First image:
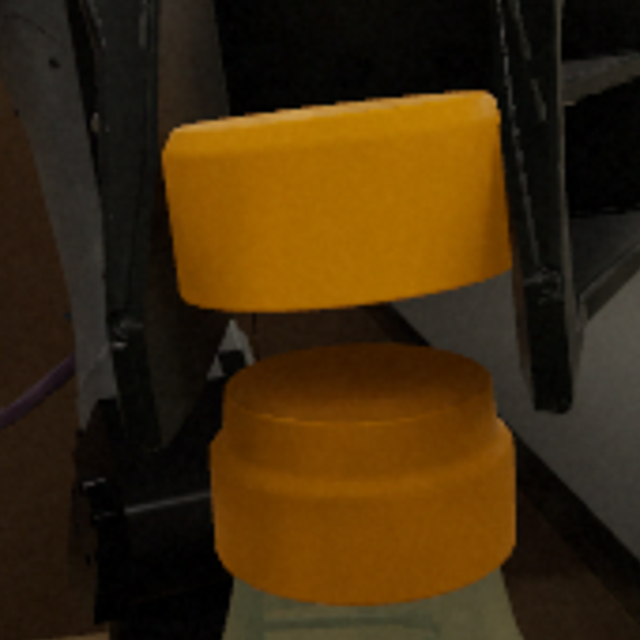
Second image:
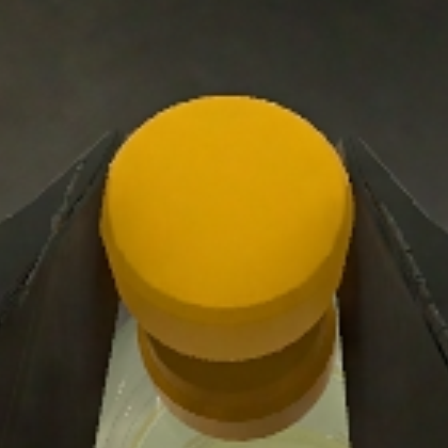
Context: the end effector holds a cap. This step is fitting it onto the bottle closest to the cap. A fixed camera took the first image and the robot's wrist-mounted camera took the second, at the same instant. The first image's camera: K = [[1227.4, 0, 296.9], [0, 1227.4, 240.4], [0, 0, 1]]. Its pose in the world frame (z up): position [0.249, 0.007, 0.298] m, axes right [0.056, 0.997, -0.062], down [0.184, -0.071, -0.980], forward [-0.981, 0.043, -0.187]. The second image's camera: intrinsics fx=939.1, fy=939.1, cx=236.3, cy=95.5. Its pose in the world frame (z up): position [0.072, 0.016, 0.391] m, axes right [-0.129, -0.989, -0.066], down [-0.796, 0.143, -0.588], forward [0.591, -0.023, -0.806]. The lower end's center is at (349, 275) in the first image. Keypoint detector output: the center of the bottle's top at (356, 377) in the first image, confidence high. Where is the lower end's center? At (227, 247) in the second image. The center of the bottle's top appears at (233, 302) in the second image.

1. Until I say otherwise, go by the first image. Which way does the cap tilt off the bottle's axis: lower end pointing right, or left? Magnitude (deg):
right, 3°
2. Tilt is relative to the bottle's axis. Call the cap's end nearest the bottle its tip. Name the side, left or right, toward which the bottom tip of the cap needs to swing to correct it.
left
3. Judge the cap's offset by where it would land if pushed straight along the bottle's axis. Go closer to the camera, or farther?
Farther.
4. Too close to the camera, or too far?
Too close.
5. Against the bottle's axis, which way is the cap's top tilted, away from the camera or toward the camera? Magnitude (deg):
away, 3°
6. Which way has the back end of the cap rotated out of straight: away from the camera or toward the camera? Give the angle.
Away from the camera, 3°
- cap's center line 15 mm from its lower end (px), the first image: (331, 120)
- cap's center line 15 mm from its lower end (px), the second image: (226, 198)
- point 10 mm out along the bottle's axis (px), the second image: (228, 273)
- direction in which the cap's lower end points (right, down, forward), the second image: [0.01, 0.55, 0.84]
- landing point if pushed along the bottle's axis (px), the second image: (233, 281)
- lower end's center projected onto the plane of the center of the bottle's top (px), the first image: (355, 387)
